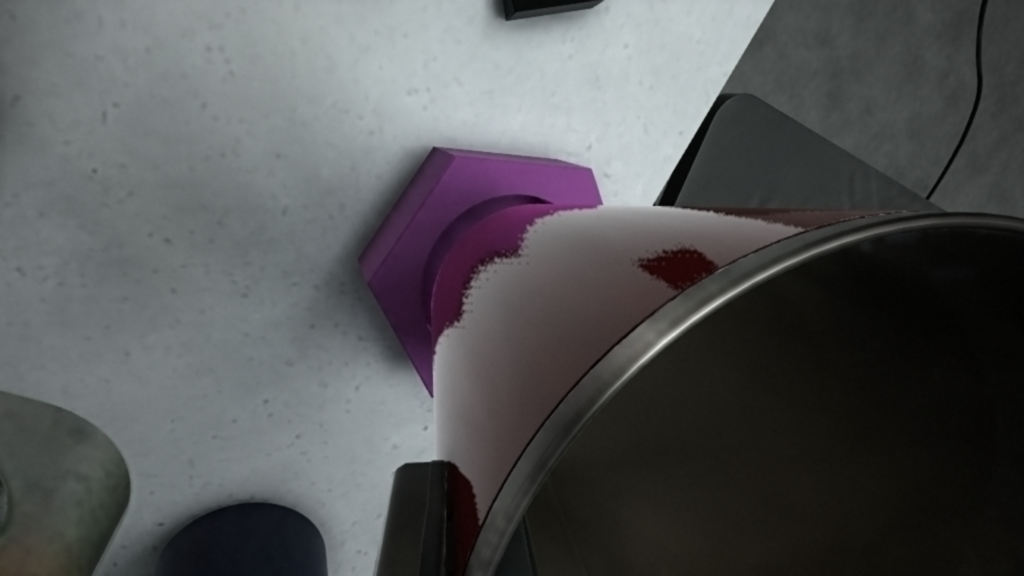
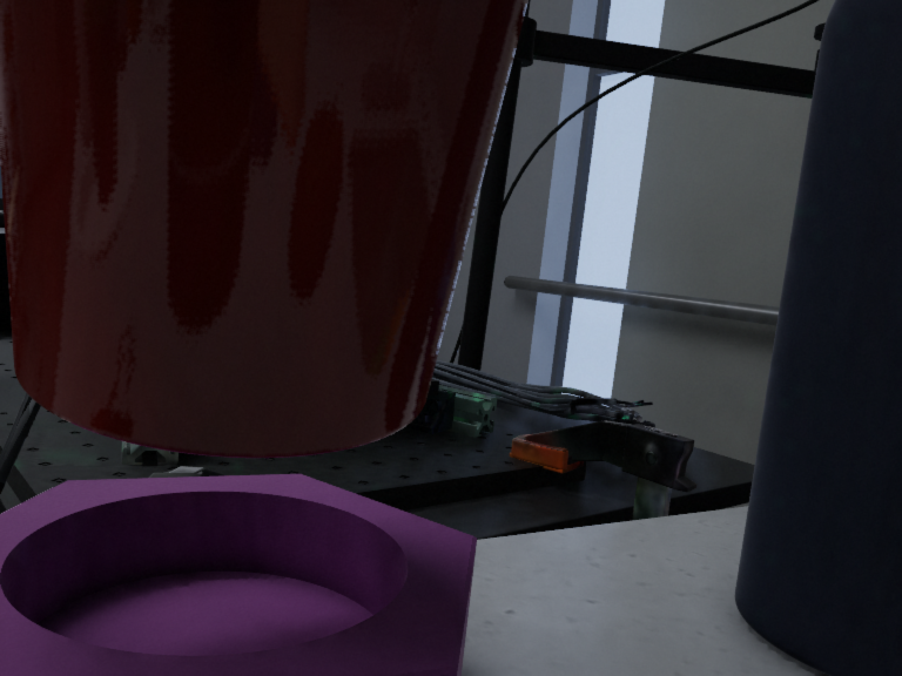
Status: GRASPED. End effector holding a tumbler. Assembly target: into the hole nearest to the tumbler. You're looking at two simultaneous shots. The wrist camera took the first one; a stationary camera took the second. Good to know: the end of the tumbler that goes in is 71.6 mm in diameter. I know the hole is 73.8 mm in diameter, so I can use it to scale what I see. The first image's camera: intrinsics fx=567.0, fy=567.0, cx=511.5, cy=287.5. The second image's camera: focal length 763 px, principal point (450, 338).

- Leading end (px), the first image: (533, 306)
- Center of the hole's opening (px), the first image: (510, 285)
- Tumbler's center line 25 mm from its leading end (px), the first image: (554, 327)
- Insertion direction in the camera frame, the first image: [-0.35, -0.32, 0.88]
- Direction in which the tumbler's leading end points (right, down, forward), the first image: [-0.21, -0.21, 0.95]
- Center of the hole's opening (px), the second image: (219, 553)
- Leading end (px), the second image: (235, 371)
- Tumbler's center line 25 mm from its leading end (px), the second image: (250, 234)
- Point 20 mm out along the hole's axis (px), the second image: (227, 454)
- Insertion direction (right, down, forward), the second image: [-0.11, 0.99, 0.11]
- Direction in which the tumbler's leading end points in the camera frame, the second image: [-0.18, 0.94, 0.28]
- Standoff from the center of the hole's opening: 37.8 mm
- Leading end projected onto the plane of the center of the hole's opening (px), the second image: (220, 572)
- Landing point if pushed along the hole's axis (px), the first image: (496, 273)
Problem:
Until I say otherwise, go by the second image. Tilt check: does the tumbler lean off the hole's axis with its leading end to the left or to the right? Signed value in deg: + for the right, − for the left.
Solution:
-1
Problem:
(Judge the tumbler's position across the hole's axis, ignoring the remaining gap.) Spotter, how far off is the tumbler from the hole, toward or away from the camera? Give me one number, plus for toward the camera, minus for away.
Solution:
+8.2 mm
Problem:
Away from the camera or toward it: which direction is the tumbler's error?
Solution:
Toward the camera.
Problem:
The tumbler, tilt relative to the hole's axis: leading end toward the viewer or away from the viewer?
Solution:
Away
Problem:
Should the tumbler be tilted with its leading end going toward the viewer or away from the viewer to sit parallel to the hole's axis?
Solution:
Toward
